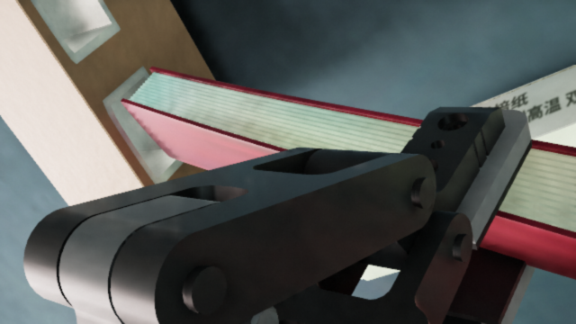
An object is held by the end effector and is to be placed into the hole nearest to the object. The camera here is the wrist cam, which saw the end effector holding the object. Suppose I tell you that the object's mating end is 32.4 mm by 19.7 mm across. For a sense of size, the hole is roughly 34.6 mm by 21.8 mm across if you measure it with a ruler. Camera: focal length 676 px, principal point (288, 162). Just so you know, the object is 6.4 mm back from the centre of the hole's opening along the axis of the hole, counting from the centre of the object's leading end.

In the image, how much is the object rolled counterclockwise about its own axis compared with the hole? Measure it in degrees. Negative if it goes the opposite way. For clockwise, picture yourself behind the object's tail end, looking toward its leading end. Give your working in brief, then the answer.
Across its leading end, its midline runs from (145, 131) to (176, 95)
Matched to the hole, that would run from (142, 127) to (179, 99)
So it's rolled about 12° counterclockwise
Answer: 12
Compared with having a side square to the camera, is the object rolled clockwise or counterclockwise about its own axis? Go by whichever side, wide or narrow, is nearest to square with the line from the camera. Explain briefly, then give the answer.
Across its leading end, its midline runs from (145, 131) to (176, 95)
Square to the camera, that would run from (155, 137) to (166, 89)
So it's rolled about 32° clockwise
Answer: Clockwise
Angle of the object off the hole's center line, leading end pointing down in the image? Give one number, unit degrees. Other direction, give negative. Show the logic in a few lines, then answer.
Leading end at (161, 113)
50 mm back along its center line: (241, 131)
If it were straight, that would be at (256, 98)
The difference has a component of 31.0 px down in the image
At about 2.99 px/mm, that's 31.0 / 2.99 = 10.4 mm
Its tail end leans asin(10.4 / 50) = 12° that way, so its leading end points up in the image
Answer: -12
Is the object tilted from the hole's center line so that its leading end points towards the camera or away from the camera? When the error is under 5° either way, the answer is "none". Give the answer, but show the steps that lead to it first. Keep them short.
Leading end at (161, 113)
50 mm back along its center line: (241, 131)
If it were straight, that would be at (256, 98)
The difference has a component of 15.7 px towards the camera
At about 2.03 px/mm, that's 15.7 / 2.03 = 7.7 mm
Its tail end leans asin(7.7 / 50) = 9° that way, so its leading end points away from the camera
Answer: Away
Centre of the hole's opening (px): (150, 127)
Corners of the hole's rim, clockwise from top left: (108, 107), (144, 75), (188, 146), (156, 179)
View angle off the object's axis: 33°
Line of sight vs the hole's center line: 39°
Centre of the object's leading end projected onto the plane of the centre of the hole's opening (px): (150, 115)
